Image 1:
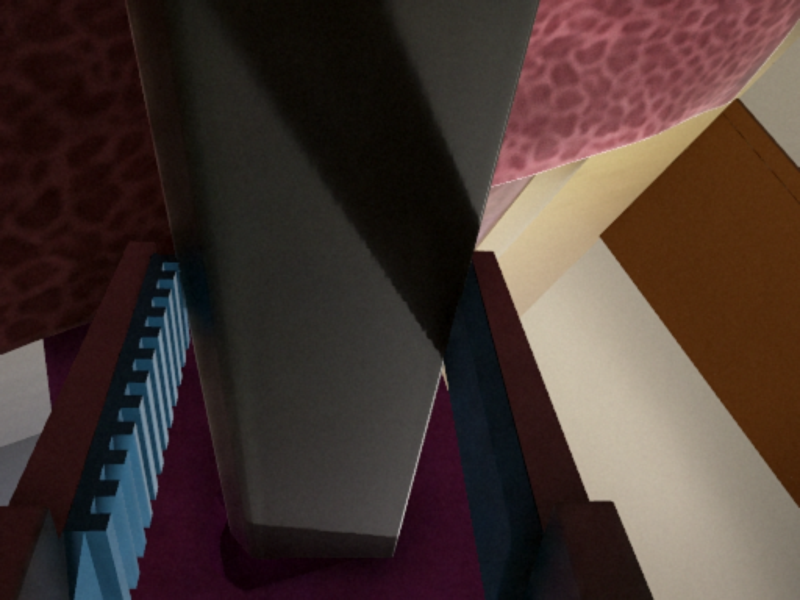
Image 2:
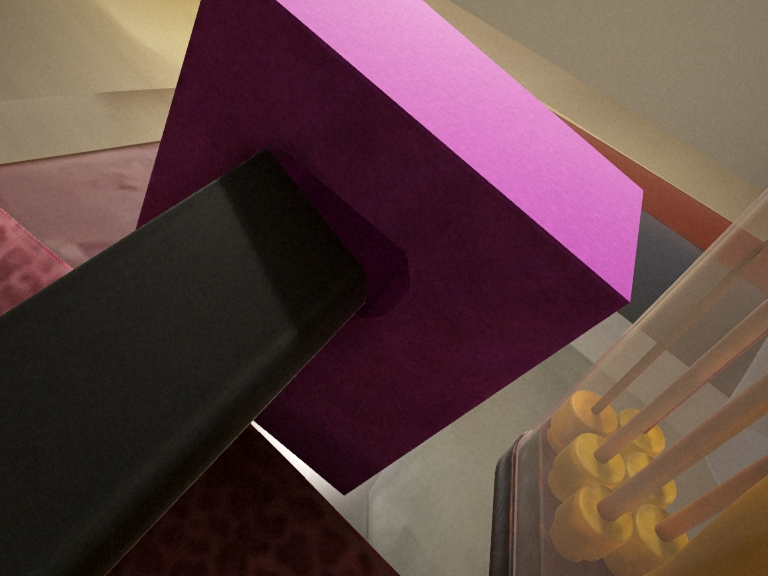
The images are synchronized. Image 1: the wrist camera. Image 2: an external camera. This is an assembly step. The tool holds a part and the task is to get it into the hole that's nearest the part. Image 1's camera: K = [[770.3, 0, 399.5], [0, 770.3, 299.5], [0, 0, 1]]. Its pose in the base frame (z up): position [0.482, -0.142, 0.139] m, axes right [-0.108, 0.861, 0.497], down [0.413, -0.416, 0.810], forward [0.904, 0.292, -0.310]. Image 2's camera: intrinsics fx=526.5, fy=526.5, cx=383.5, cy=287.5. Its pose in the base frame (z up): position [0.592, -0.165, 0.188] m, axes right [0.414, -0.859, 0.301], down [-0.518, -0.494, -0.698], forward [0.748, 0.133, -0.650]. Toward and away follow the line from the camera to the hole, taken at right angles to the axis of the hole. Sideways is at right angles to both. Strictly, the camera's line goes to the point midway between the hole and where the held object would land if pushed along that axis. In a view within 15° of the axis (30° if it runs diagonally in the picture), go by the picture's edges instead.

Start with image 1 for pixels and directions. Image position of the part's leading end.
(311, 513)

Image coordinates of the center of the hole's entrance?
(290, 525)

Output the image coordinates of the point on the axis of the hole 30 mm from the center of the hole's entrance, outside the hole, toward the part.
(287, 504)

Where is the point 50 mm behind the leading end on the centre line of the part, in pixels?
(314, 414)

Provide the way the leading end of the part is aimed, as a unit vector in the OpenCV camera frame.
[-0.10, 0.61, 0.79]

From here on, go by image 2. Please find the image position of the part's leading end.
(304, 240)

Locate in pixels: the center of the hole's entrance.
(332, 246)

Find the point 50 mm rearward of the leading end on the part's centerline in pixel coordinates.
(120, 393)

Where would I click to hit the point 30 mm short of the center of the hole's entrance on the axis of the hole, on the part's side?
(257, 317)

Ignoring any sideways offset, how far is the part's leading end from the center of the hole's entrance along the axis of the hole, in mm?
3.9 mm

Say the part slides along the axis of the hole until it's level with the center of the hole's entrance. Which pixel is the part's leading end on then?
(312, 232)

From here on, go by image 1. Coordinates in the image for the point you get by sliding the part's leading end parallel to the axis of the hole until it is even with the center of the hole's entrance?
(311, 515)

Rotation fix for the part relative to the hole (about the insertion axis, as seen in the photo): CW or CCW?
CCW

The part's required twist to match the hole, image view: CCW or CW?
CCW

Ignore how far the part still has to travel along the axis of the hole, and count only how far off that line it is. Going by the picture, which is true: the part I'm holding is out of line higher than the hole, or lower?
higher

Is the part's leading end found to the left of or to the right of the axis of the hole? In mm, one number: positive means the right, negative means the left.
+5.2

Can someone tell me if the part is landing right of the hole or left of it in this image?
It's landing right of it.

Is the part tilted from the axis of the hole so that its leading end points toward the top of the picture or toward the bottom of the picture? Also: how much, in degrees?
Down, 13.2°

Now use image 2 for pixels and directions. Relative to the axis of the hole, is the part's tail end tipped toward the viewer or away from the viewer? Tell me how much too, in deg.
Away, 13.2°

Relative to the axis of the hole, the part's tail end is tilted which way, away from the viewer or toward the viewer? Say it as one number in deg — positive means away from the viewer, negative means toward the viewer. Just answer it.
+13.2

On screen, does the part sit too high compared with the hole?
Yes

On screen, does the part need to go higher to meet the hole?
No
